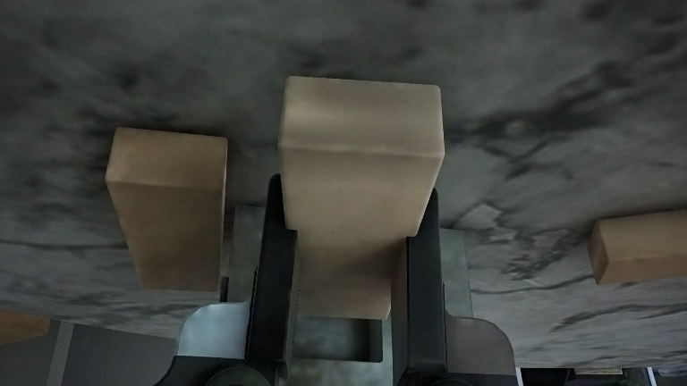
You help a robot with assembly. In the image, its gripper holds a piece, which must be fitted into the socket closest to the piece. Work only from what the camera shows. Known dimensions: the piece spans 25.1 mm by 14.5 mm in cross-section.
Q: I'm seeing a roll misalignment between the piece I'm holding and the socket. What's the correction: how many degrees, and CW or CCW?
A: 2.2° CCW

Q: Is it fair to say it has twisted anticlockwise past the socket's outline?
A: No

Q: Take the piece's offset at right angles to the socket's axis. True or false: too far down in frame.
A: False

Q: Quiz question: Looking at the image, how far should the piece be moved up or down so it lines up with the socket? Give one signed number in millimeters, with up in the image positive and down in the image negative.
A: -7 mm

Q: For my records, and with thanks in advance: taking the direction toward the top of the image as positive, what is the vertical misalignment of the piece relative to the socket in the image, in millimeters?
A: +7 mm

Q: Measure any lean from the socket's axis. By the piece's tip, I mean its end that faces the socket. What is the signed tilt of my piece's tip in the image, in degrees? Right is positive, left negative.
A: 10.5°

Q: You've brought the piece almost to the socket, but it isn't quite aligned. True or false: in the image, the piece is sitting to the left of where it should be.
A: False

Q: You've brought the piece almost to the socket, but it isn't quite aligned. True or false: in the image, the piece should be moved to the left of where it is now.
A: True

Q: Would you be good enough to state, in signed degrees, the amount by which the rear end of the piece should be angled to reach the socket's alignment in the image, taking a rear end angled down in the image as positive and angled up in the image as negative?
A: +3.3°

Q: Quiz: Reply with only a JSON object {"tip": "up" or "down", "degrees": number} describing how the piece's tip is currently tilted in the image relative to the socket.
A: {"tip": "down", "degrees": 3.3}
